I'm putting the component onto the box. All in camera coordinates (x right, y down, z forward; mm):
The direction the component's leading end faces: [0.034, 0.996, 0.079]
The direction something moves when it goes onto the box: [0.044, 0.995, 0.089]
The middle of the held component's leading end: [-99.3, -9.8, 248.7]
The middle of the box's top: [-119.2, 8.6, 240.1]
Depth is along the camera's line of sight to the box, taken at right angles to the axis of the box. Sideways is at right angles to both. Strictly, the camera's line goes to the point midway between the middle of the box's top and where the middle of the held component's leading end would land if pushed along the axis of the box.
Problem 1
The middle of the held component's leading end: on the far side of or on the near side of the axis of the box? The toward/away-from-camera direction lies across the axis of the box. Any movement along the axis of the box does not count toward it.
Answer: far side
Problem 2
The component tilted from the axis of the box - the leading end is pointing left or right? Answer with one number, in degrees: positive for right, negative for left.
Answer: -1
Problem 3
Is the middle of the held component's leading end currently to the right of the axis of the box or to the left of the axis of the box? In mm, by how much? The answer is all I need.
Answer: right, 23.1 mm
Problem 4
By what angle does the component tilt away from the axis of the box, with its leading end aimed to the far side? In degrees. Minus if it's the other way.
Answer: 0
